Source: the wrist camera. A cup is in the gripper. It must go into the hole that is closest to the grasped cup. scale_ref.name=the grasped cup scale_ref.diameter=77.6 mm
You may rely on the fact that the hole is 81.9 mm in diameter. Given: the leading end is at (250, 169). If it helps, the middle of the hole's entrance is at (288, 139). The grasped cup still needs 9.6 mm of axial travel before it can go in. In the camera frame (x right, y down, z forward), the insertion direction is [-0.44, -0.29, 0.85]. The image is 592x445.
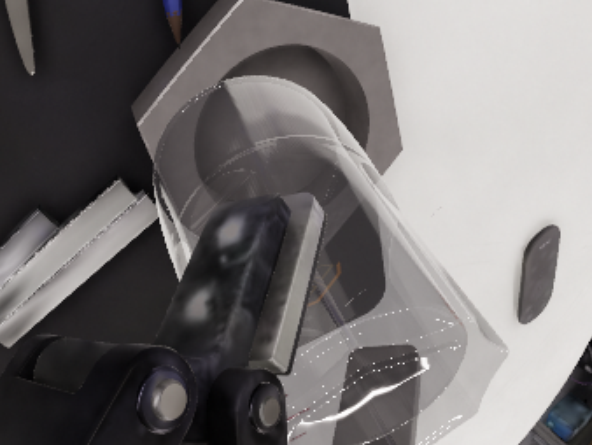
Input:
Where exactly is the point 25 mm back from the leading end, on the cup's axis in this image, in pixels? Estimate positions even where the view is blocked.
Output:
(266, 200)
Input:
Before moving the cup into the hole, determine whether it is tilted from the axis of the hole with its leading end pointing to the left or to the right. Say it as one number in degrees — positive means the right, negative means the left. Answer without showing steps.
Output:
+7
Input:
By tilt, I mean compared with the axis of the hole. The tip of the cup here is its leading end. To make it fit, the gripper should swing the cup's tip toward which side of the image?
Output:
Left
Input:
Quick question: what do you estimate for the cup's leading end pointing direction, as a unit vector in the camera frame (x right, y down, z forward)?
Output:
[-0.33, -0.35, 0.88]
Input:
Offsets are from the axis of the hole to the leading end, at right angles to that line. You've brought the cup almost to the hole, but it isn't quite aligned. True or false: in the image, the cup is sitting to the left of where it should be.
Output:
True
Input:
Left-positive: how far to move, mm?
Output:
-20.6 mm
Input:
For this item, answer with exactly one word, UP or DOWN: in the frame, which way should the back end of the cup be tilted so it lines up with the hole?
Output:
UP
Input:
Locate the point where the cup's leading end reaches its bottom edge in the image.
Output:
(254, 247)
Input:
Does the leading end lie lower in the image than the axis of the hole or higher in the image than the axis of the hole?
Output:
lower
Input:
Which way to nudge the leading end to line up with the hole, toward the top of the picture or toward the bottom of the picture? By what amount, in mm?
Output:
up, 5.9 mm
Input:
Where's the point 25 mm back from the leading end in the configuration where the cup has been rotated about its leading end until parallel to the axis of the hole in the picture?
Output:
(274, 196)
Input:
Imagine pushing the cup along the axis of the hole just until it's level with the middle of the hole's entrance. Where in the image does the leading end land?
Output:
(243, 160)
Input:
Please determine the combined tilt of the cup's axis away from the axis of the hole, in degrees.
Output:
7°
